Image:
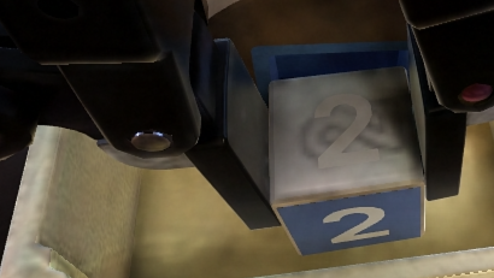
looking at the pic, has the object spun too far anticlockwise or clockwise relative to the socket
anticlockwise
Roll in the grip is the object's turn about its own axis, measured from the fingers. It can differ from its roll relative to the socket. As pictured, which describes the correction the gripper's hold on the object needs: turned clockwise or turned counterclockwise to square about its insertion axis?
It needs to be turned counterclockwise.
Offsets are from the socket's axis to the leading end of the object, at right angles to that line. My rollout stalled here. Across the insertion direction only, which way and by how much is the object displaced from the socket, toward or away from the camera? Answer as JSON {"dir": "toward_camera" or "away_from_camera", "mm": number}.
{"dir": "away_from_camera", "mm": 2.4}
